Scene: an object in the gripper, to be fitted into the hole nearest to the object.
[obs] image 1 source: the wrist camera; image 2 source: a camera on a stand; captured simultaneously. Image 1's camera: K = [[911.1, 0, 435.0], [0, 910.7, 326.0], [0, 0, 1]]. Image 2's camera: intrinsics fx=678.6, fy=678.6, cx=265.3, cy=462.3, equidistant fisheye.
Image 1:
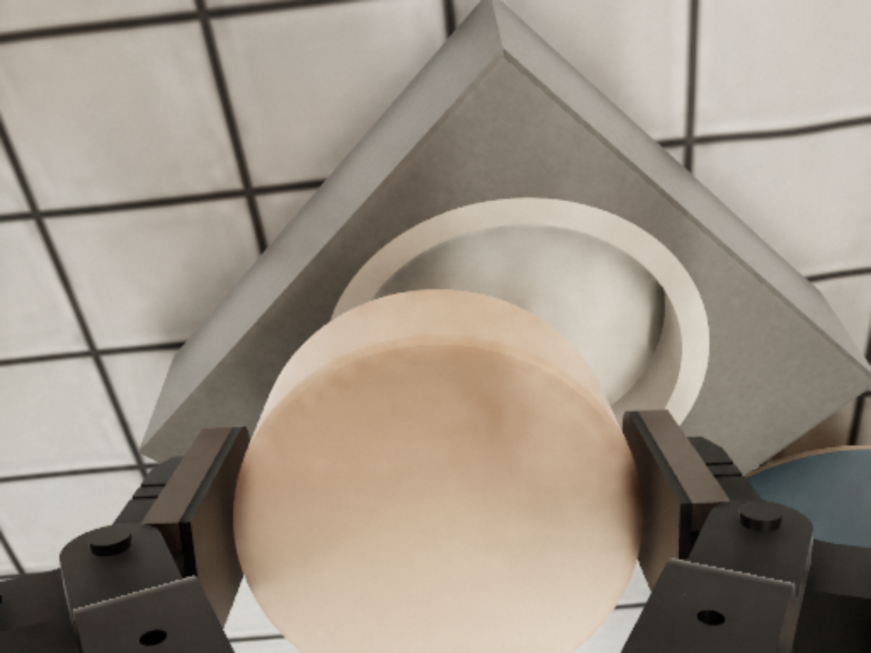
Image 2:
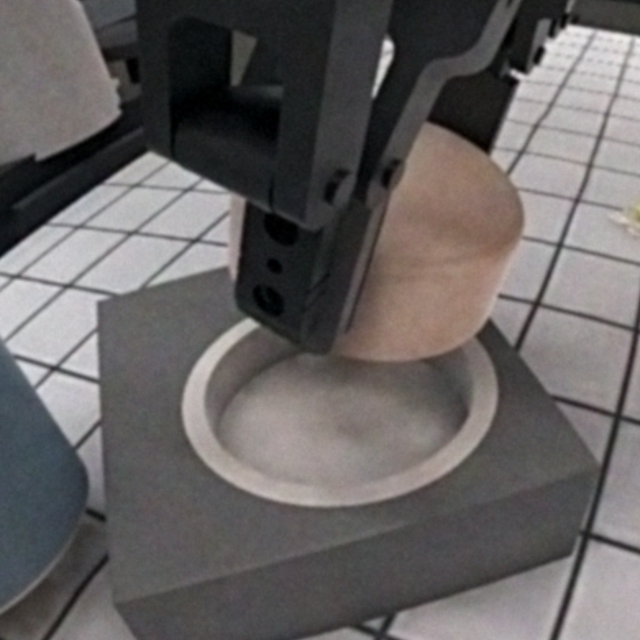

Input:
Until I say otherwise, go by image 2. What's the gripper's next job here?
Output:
Swing the object's back end 13.1 deg left and 8.9 deg to the far side, pivoting on its leading end. Shift the object 8.8 mm left and 13.7 mm to the near side. Then guide it straight in.
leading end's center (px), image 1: (437, 457)
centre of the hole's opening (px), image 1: (515, 370)
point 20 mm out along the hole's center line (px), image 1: (525, 437)
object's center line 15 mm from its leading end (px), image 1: (438, 500)
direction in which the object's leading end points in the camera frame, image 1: [-0.01, -0.33, 0.94]
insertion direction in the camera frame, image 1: [-0.01, -0.57, 0.82]
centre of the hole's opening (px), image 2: (338, 381)
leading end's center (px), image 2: (363, 262)
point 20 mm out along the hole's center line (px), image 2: (330, 314)
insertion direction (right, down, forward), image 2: [0.15, 0.67, 0.73]
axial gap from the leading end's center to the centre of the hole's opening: 24.6 mm
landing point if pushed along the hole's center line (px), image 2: (369, 343)
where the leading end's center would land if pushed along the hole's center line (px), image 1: (435, 373)
